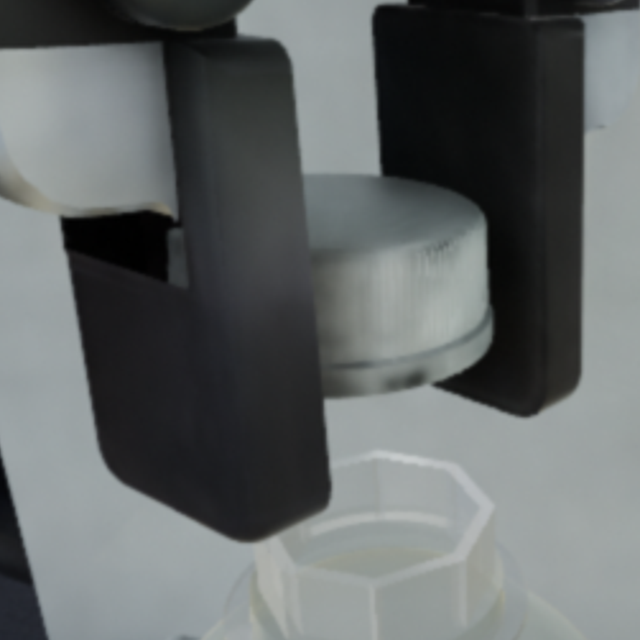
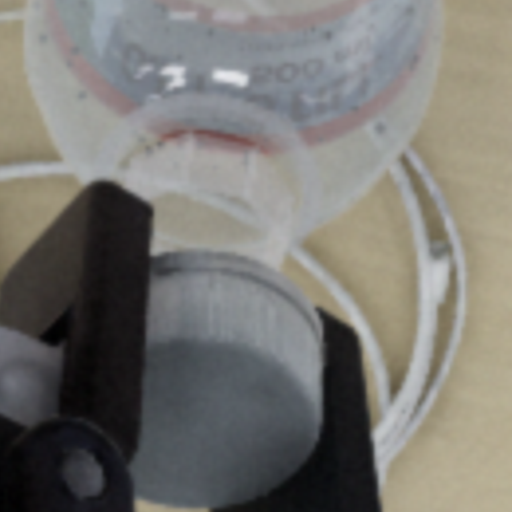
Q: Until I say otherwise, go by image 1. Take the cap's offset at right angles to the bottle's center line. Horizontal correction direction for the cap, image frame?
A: right
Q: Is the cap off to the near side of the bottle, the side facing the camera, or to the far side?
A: far
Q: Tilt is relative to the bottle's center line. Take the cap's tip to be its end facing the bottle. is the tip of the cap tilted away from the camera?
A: no
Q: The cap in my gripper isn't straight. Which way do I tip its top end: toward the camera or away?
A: Toward the camera.
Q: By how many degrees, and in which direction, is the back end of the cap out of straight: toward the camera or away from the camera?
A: 5°, away from the camera
